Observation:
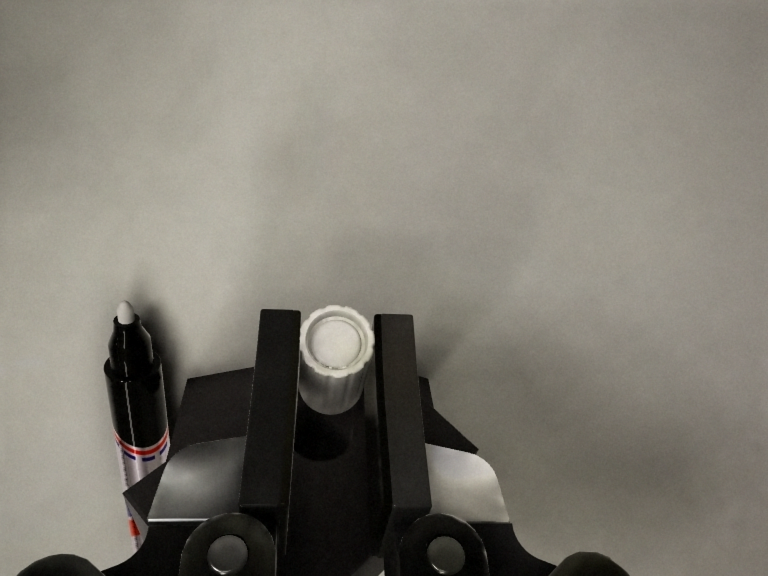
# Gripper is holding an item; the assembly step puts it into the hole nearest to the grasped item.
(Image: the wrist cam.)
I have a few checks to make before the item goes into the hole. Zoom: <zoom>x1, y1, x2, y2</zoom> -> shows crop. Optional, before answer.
<zoom>110, 226, 460, 576</zoom>
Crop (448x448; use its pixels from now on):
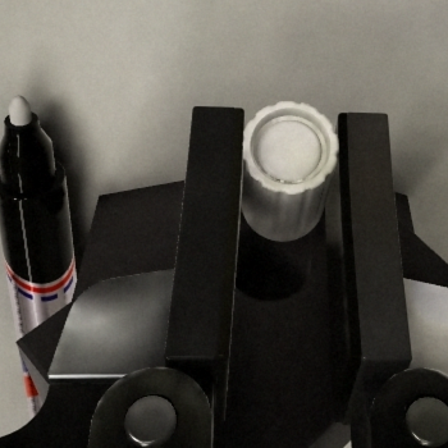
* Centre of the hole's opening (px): (269,261)
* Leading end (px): (282,200)
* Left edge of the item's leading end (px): (241,196)
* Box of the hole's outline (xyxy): [226, 224, 311, 300]
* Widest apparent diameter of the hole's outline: 85 px
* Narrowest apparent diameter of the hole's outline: 76 px
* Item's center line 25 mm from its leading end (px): (289,151)
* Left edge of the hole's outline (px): (226,257)
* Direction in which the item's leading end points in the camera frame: [-0.11, 0.39, 0.91]
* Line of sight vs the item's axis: 15 degrees
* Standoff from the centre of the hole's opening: 1.20 cm
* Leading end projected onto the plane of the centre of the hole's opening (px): (278,237)
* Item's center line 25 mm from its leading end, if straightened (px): (294,106)
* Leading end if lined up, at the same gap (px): (273,225)

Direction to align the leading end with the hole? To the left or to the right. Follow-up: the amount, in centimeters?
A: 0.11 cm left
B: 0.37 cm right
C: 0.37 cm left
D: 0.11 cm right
A

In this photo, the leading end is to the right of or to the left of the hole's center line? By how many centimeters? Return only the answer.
Right, 0.11 cm

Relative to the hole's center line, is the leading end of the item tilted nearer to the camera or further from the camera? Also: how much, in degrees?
Further, 16 degrees

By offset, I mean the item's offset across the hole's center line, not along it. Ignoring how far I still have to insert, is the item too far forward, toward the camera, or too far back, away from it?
It's too far back.

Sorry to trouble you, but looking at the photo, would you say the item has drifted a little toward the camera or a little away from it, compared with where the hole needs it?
away
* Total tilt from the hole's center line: 16 degrees
